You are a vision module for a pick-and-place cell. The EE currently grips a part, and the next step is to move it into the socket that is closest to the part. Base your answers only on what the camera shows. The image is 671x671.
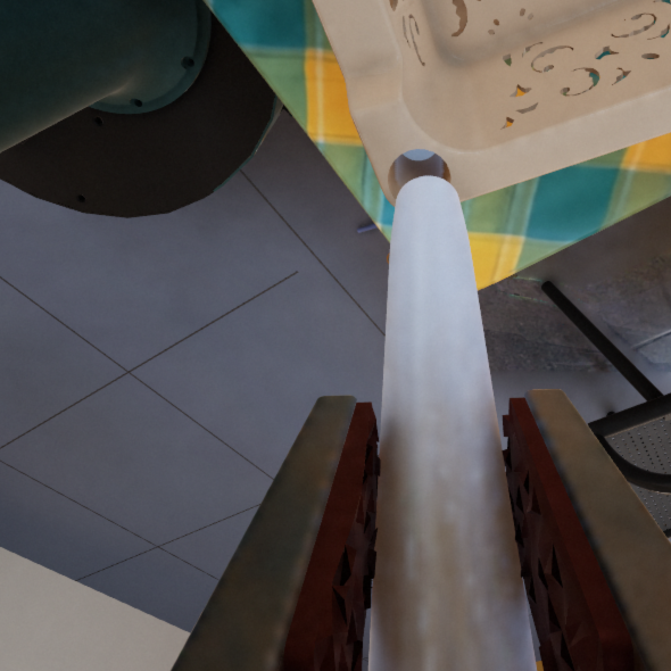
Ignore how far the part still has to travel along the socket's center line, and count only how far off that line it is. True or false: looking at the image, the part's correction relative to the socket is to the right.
False

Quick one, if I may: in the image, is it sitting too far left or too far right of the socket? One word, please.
right

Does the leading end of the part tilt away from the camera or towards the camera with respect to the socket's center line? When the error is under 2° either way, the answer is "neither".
towards

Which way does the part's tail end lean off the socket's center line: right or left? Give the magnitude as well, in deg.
right, 0.5°
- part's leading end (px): (427, 204)
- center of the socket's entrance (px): (419, 180)
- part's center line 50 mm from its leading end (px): (435, 355)
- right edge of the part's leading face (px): (459, 203)
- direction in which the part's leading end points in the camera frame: [-0.02, -0.69, 0.72]
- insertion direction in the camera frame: [-0.01, -0.64, 0.77]
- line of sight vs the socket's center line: 23.1°
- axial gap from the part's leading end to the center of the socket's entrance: 15 mm
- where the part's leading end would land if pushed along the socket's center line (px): (426, 179)
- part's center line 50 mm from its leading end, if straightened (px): (432, 339)
